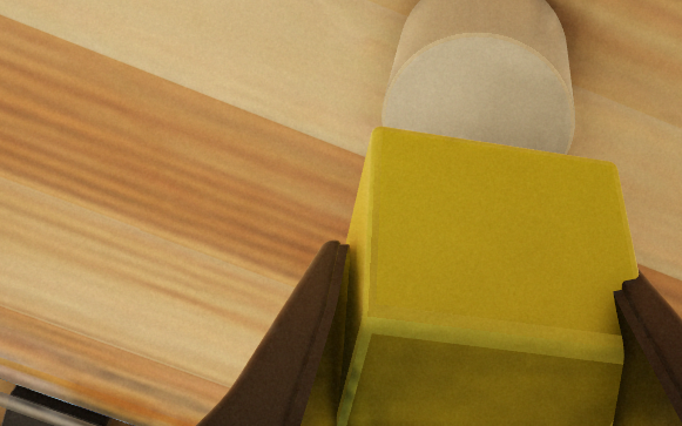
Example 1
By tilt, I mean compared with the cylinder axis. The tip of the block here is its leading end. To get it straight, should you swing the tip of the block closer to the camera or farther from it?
farther

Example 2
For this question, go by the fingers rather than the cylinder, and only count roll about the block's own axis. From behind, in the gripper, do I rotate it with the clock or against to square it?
against

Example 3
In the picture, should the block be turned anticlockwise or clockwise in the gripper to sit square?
anticlockwise

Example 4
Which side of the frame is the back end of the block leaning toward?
Right

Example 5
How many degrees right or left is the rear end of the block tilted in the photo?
5.1° right.
